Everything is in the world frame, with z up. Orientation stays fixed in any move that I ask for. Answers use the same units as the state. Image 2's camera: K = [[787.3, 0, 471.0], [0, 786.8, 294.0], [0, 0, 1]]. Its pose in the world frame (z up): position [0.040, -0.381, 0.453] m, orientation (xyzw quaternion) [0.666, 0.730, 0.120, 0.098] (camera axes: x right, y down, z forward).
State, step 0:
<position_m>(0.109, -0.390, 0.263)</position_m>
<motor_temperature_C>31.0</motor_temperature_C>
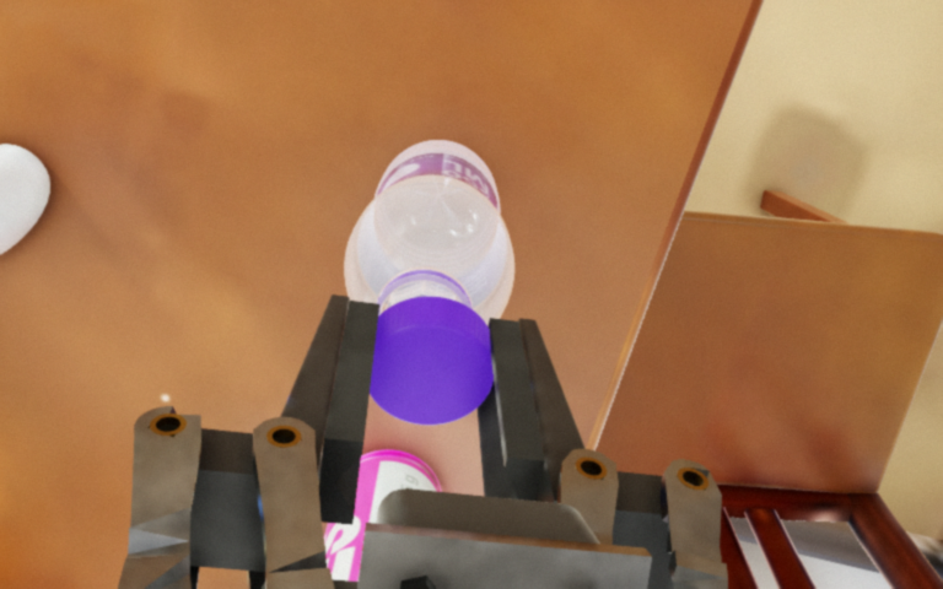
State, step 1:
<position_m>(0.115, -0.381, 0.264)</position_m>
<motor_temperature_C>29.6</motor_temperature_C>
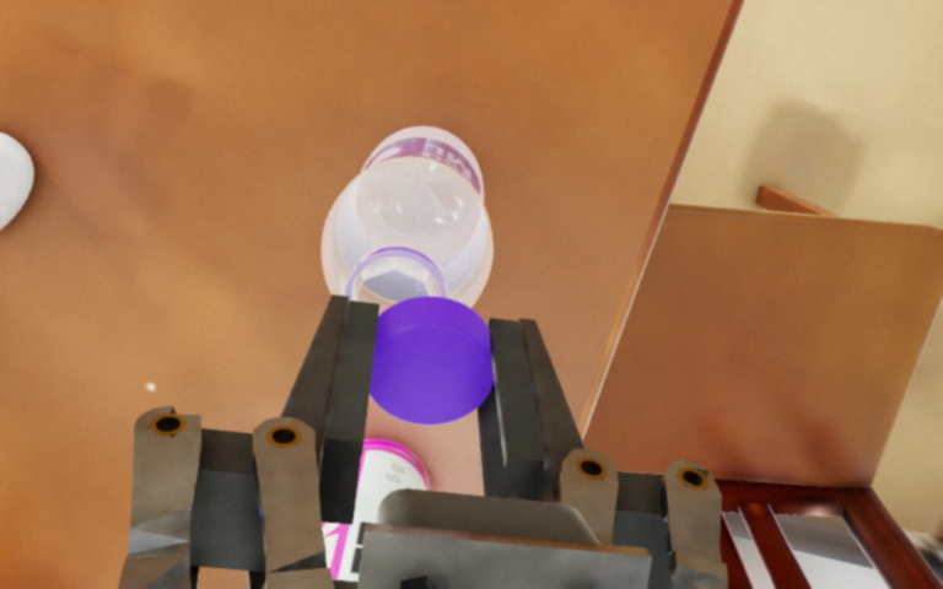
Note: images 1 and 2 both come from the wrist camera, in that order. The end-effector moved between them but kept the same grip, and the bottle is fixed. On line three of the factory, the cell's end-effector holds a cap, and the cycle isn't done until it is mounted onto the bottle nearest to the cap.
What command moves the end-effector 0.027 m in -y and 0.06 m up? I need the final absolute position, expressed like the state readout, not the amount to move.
(0.115, -0.408, 0.324)

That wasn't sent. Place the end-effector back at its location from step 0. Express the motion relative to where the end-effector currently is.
(-0.006, -0.009, -0.001)

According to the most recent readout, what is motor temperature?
29.6 C
